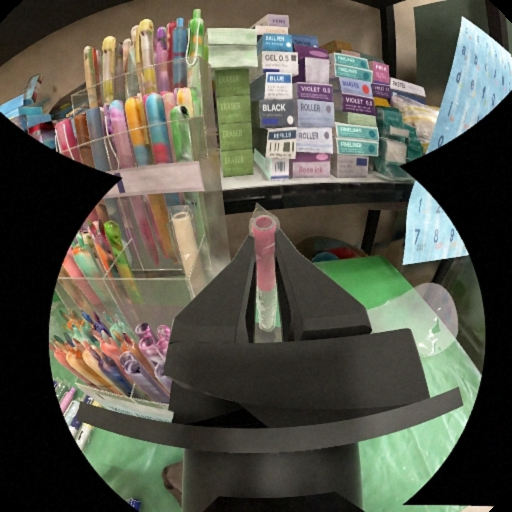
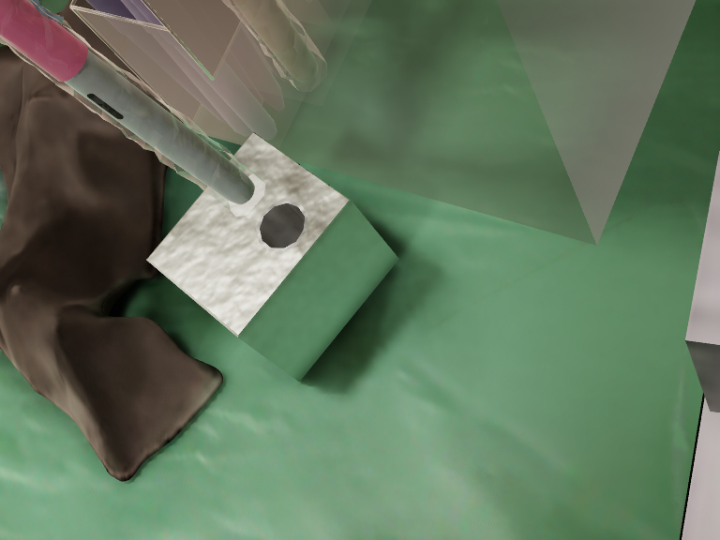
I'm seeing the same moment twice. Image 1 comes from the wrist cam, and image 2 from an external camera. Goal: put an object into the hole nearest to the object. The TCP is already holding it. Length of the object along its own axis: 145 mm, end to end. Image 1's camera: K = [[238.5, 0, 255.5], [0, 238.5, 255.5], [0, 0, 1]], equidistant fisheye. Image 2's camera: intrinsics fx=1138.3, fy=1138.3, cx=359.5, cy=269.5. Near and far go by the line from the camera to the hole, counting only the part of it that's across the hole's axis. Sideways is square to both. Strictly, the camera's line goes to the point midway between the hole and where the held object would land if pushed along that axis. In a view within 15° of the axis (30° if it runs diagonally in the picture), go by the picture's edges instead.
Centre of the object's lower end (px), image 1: (267, 324)
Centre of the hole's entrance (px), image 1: (267, 336)
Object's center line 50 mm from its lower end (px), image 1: (266, 302)
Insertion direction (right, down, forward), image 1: [0.05, 0.81, 0.58]
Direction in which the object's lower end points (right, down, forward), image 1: [0.05, 0.61, 0.79]
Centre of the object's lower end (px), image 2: (246, 195)
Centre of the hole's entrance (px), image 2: (282, 225)
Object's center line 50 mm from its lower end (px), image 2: (144, 117)
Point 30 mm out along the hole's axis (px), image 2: (246, 190)
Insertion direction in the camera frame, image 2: [0.34, 0.36, 0.87]
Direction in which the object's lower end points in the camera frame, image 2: [0.57, 0.43, 0.70]
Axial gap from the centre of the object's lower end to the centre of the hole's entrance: 24 mm
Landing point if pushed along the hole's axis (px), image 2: (275, 223)
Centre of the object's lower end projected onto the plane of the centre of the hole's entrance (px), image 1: (267, 338)

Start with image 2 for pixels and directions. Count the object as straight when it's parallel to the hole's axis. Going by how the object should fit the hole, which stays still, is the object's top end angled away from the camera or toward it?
The top end is angled 15.7 degrees away from the camera.

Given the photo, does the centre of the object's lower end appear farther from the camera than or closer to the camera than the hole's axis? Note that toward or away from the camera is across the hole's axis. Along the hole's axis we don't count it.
Farther
